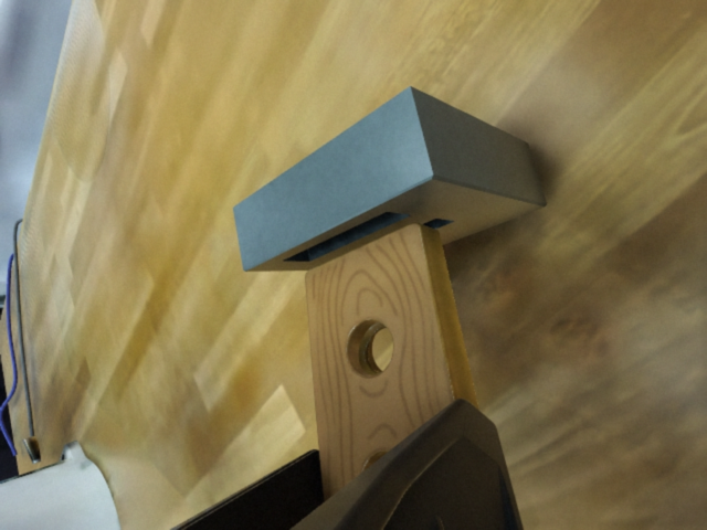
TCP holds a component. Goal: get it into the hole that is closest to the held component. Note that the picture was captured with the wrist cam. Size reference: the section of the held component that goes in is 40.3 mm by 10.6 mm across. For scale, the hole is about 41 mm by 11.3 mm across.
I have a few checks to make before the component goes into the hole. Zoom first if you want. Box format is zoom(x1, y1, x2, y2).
zoom(270, 160, 630, 520)
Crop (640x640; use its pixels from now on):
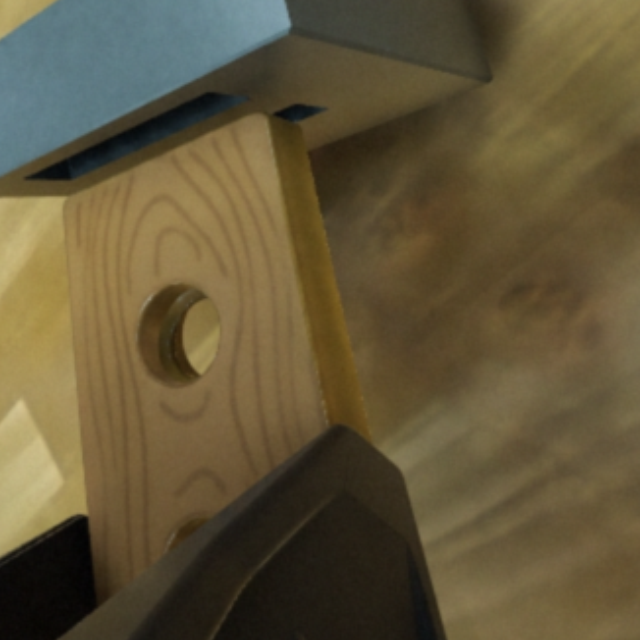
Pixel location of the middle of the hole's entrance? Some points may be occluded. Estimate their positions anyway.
(129, 141)
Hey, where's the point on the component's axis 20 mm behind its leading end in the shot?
(190, 284)
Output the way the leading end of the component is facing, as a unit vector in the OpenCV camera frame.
[-0.13, -0.92, 0.36]
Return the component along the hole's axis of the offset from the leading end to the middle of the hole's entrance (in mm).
4.0
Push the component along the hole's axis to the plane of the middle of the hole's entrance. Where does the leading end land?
(165, 133)
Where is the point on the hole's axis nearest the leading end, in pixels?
(134, 166)
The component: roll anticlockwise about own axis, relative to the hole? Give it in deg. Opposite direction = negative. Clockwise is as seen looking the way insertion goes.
-4
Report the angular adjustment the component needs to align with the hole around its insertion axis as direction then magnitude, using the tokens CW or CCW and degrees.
CCW 4
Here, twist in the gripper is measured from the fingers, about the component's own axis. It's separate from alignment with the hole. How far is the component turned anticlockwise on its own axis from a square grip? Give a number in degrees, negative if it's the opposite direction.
0
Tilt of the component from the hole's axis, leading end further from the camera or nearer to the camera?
Further
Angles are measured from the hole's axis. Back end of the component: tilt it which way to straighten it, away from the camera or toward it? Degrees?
Away from the camera, 10°
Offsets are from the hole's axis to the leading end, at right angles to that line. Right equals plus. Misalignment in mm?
5.8 mm
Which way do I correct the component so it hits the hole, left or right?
left
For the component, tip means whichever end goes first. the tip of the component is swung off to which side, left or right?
right
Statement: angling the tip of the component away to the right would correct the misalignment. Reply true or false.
false
